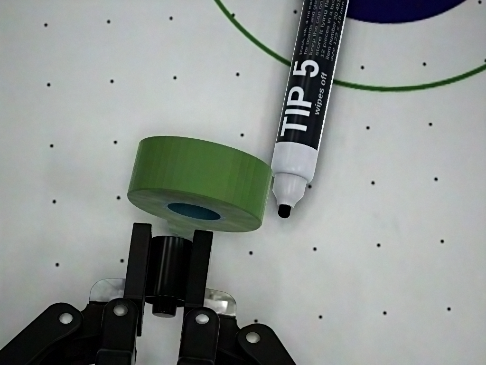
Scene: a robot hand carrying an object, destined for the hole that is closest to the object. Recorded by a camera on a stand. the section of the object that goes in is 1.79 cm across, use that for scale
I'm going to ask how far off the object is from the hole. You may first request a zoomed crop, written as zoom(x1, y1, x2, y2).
zoom(90, 150, 290, 350)
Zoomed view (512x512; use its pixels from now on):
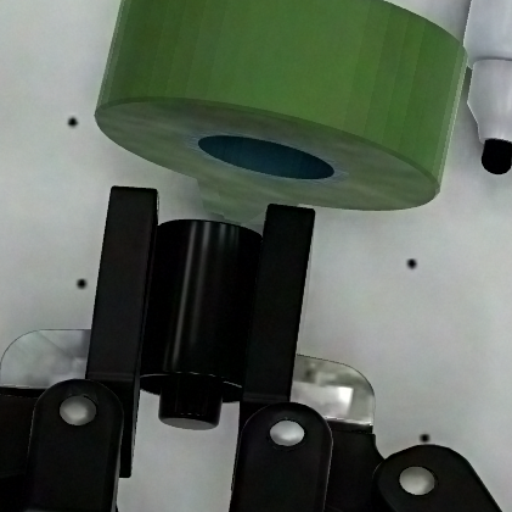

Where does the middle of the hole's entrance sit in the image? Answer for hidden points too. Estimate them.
(266, 157)

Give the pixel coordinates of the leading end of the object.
(211, 233)

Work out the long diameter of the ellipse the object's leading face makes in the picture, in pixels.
111

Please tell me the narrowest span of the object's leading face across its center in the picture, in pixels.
27

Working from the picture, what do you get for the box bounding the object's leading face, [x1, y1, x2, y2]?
[155, 218, 266, 247]

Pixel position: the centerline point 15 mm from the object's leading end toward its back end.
(198, 334)

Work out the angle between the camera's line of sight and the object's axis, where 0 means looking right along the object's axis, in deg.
76

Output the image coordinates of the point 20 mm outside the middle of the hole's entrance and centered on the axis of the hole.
(236, 290)

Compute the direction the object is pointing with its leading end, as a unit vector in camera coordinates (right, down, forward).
[0.11, -0.96, 0.27]

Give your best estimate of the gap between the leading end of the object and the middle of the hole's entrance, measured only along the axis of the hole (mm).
13.0

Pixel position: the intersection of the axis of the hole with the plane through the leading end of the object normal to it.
(246, 243)

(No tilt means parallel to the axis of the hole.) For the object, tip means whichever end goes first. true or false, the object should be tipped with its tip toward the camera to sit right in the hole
true

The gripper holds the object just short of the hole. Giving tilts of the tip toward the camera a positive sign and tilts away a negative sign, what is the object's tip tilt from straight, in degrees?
-2°

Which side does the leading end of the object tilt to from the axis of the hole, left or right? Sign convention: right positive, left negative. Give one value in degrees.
-6

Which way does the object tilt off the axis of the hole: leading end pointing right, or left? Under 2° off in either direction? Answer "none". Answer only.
Left

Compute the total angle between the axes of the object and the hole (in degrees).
6
